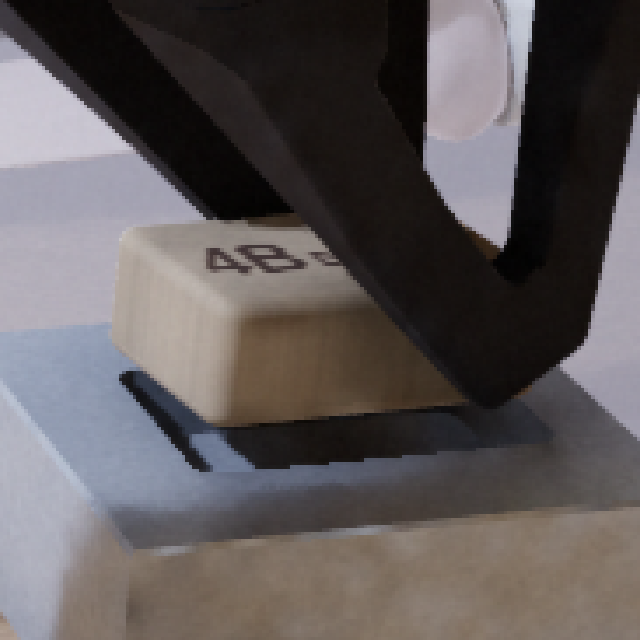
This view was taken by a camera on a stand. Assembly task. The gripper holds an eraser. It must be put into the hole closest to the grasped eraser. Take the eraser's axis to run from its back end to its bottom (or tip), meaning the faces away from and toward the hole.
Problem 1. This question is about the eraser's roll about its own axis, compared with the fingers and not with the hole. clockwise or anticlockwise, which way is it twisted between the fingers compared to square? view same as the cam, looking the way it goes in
clockwise

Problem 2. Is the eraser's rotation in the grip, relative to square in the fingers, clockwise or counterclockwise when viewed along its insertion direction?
Clockwise

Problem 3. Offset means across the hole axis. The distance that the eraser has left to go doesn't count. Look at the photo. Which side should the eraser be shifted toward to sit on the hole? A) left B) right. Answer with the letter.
B

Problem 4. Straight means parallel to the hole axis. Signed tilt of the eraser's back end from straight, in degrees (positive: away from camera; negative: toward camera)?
+3°

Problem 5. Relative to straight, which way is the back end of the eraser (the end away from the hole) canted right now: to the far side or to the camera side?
Far side

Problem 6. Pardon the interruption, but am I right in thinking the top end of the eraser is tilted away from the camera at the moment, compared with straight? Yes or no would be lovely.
Yes

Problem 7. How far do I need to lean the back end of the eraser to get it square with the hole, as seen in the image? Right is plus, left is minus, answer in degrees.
-2°

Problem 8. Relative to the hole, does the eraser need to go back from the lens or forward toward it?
Forward toward the lens, 2 mm.

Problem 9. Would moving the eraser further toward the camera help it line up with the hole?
Yes

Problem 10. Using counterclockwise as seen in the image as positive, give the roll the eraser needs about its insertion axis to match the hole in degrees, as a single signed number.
-6

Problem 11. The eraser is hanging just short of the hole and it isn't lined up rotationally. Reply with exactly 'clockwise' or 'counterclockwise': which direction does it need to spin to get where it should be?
clockwise

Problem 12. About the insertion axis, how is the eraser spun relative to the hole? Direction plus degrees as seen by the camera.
CCW 6°
